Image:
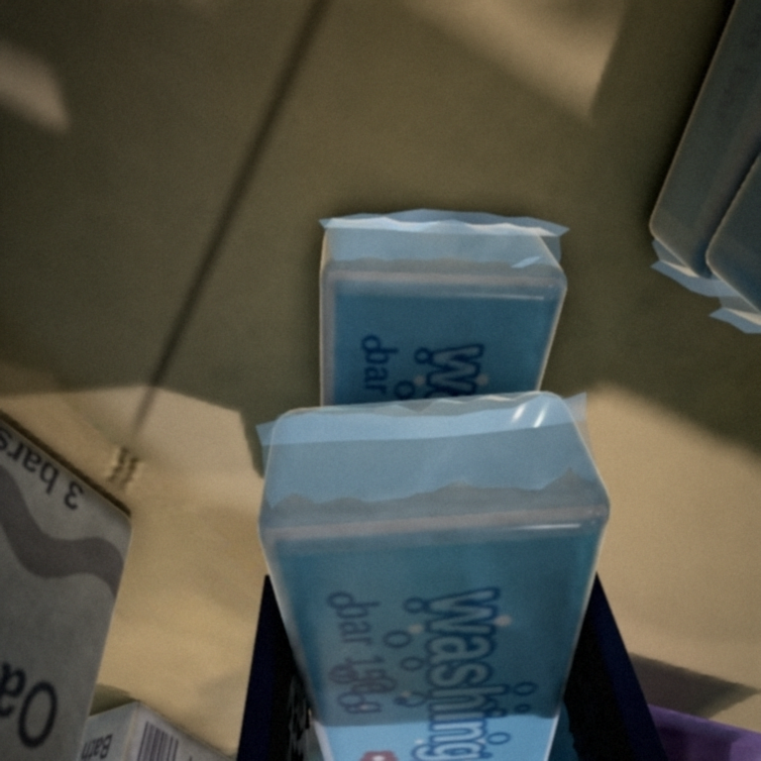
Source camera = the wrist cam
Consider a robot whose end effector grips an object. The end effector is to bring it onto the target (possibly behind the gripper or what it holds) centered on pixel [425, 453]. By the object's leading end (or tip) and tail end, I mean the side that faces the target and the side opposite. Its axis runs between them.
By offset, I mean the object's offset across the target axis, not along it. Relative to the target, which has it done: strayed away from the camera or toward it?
away
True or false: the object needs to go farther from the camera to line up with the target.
False
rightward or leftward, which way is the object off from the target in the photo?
leftward
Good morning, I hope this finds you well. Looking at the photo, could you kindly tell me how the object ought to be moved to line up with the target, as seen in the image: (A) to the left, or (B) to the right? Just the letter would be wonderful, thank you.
B
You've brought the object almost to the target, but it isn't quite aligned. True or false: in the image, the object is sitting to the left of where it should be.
True
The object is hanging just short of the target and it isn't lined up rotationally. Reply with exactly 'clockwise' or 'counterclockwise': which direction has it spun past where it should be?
counterclockwise
